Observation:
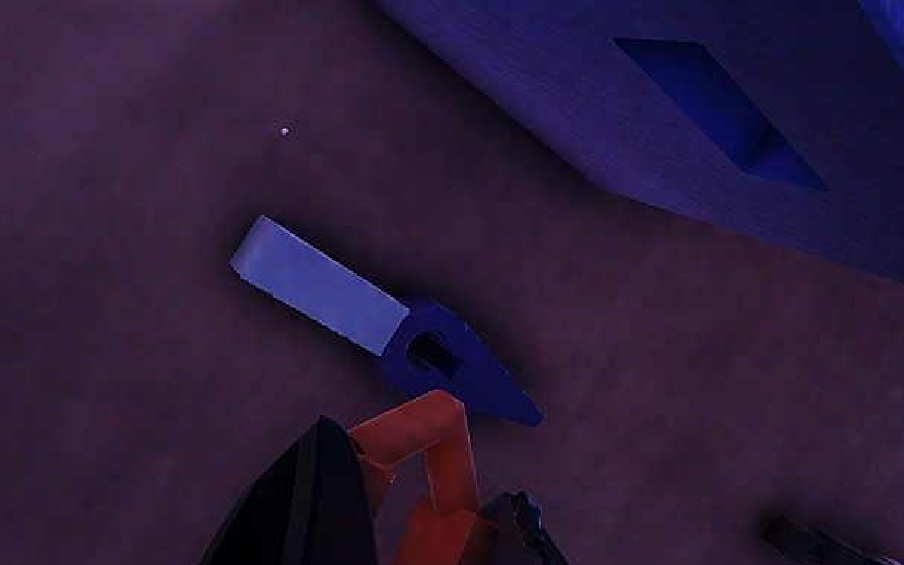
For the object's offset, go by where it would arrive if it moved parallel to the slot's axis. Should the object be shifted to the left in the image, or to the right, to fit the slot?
It should be shifted to the right.
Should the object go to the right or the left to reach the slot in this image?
The right
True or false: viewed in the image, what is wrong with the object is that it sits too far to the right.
False
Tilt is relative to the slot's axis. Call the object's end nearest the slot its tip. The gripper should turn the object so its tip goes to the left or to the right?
So the tip goes to the right.
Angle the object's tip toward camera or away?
toward
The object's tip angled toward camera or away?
away
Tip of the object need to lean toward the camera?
Yes
